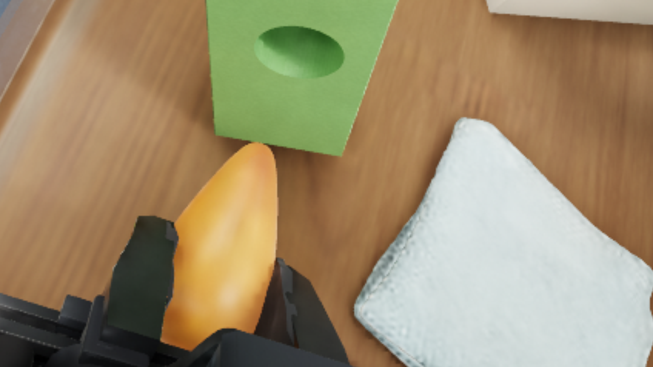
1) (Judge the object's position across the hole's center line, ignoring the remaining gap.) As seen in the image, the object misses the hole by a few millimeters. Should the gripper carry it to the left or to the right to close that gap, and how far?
To the right, 5.2 mm
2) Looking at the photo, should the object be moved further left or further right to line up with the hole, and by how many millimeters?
Further right, 5.2 mm
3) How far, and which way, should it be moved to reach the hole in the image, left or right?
5.2 mm right
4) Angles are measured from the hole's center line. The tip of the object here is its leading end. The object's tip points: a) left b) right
b
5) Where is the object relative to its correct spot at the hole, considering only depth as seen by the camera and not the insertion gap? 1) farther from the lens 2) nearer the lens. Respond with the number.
1
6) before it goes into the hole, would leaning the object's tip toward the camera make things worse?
yes
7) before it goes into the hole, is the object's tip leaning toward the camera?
yes
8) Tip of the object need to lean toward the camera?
No
